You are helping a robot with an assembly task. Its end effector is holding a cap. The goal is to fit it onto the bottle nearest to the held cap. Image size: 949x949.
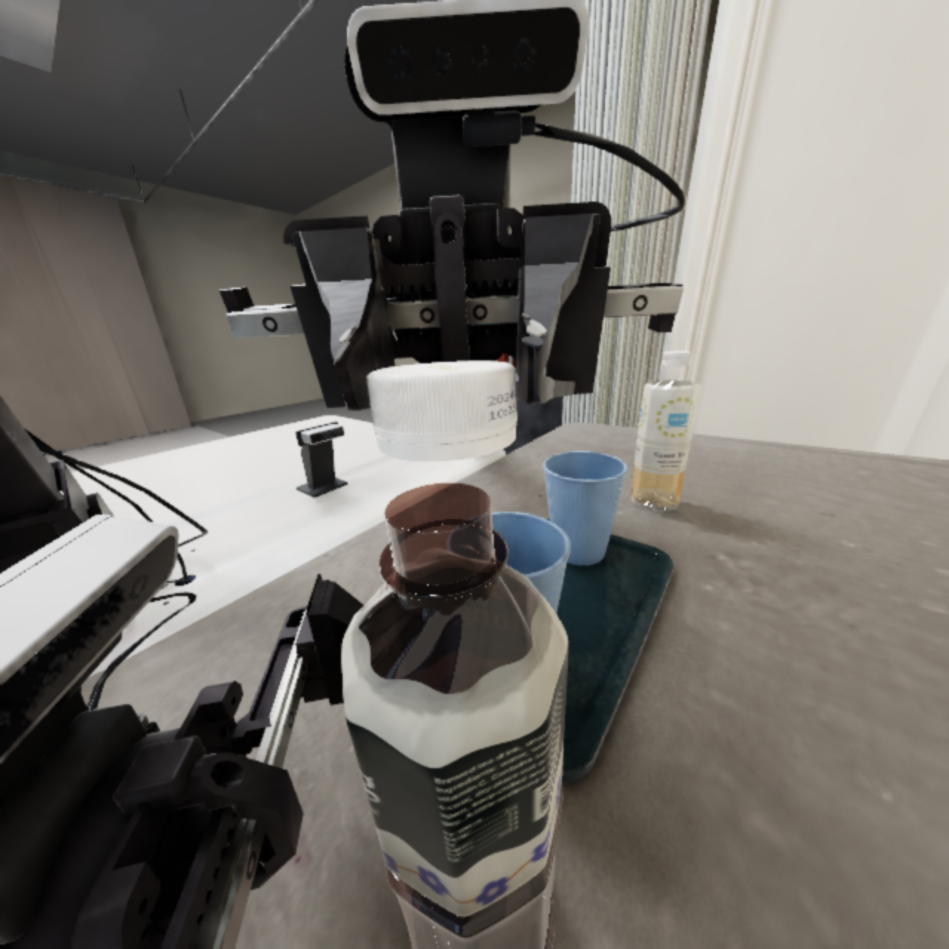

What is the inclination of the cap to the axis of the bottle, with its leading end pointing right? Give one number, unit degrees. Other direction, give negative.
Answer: -0.4
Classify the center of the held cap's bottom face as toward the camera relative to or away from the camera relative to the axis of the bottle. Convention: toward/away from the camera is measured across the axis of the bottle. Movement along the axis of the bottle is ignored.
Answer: Away
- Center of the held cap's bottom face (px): x=447, y=438
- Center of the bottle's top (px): x=438, y=503
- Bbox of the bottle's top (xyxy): [383, 482, 491, 531]
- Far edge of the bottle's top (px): x=437, y=482
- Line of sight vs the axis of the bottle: 63.6 degrees
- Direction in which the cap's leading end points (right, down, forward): [0.05, 0.93, 0.37]
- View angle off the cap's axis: 74.2 degrees
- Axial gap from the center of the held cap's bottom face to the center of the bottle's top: 15 mm
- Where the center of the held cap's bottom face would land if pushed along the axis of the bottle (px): x=452, y=498
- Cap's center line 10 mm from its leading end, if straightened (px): x=443, y=392
